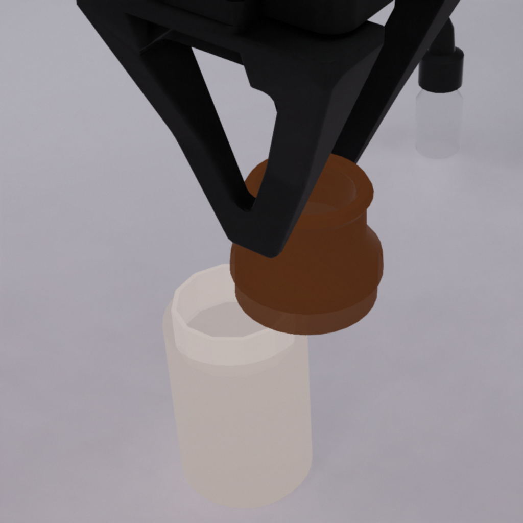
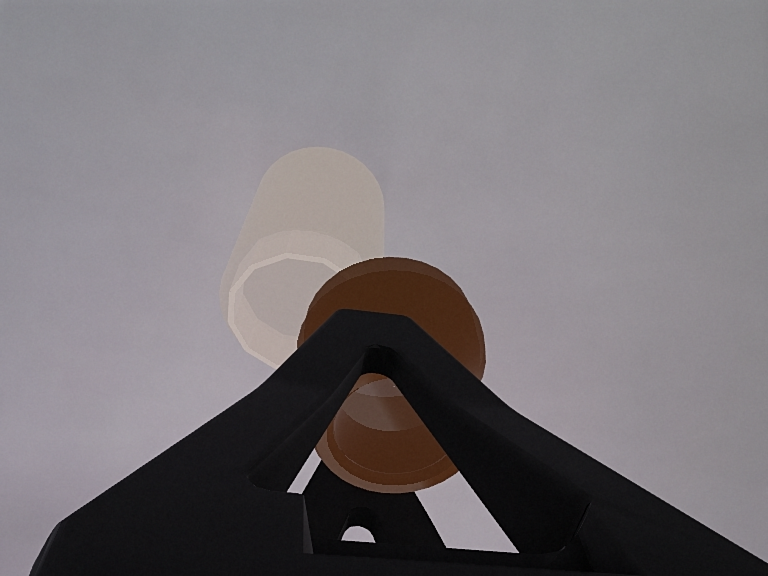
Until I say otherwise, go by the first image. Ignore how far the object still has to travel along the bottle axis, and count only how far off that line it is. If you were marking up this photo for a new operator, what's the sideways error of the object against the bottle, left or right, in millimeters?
Right, 20 mm
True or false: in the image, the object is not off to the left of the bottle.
True
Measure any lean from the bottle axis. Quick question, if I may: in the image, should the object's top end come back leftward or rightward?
It should come back 3° leftward.
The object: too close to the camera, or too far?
Too close
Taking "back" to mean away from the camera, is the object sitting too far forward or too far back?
too far forward
